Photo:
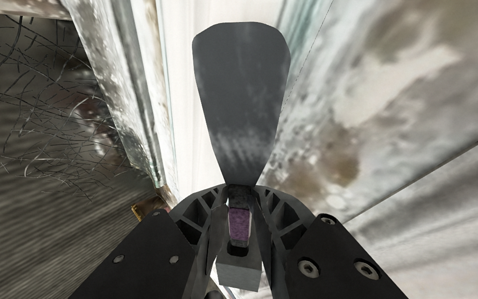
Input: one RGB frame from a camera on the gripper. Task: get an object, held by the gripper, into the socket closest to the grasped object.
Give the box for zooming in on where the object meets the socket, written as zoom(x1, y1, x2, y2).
zoom(180, 180, 280, 280)
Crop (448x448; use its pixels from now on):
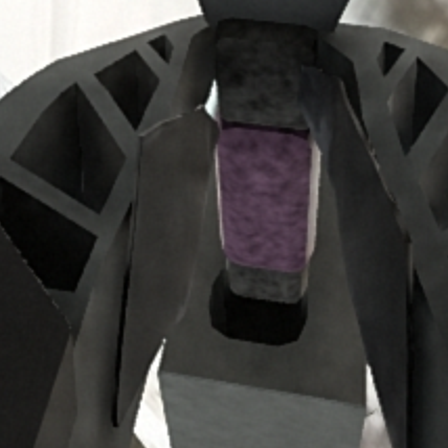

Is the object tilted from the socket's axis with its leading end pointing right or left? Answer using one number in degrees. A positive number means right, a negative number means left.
0.2

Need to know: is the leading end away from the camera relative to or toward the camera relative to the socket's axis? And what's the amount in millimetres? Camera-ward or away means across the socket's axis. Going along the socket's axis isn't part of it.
4.4 mm away

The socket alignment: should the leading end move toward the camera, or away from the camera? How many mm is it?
4.4 mm toward
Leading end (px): [268, 279]
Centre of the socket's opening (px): [258, 302]
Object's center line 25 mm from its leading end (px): [268, 217]
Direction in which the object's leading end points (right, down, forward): [0.00, 0.85, 0.53]
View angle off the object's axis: 26.4°
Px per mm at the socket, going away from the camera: 4.8
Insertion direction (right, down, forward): [0.00, 0.85, 0.53]
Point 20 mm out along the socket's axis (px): [258, 254]
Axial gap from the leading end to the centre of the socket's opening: 1.0 mm
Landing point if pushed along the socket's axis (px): [268, 281]
